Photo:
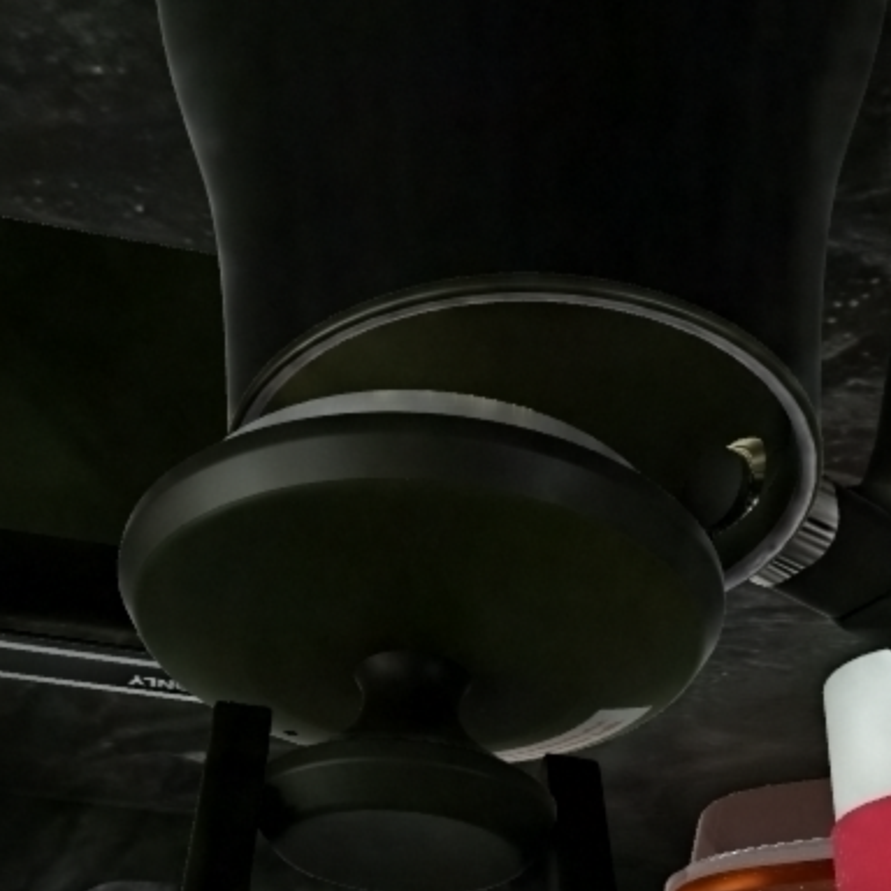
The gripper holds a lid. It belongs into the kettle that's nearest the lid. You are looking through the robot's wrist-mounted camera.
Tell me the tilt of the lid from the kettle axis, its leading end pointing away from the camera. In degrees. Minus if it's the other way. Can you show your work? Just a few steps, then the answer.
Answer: Leading end at [423, 544]
30 mm back along its center line: [408, 740]
If it were straight, that would be at [414, 739]
The difference has a component of 1.2 px away from the camera
At about 3.4 px/mm, that's 1.2 / 3.4 = 0.4 mm
Its rear end leans asin(0.4 / 30) = 1° that way, so its leading end points toward the camera
Answer: -1
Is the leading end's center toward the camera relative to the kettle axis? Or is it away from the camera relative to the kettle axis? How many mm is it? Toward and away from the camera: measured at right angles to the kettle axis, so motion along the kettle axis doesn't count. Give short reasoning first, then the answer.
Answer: Leading end at [423, 544], kettle at [518, 498]
Gap along the axis ≈ 2.9 mm
Pushed straight in, it lands at [424, 527]
Its miss has a component of 31.3 px away from the camera
Scale that way ≈ 4.09 px/mm
Offset = 31.3 / 4.09 = 7.7 mm
Answer: Away, 7.7 mm
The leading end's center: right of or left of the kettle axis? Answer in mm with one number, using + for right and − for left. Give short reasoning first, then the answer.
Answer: Leading end at [423, 544], kettle at [518, 498]
Gap along the axis ≈ 2.9 mm
Pushed straight in, it lands at [424, 527]
Its miss has a component of 93.4 px left
Scale that way ≈ 7.08 px/mm
Offset = 93.4 / 7.08 = 13.2 mm
Answer: -13.2
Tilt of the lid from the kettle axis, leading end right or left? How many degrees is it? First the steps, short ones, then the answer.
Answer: Leading end at [423, 544]
30 mm back along its center line: [408, 740]
If it were straight, that would be at [414, 739]
The difference has a component of 5.9 px left
At about 7.79 px/mm, that's 5.9 / 7.79 = 0.8 mm
Its rear end leans asin(0.8 / 30) = 2° that way, so its leading end points right
Answer: Right, 2°
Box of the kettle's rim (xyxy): [243, 304, 802, 635]
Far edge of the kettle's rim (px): [508, 636]
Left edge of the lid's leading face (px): [185, 533]
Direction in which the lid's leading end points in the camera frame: [0.07, -0.80, 0.60]
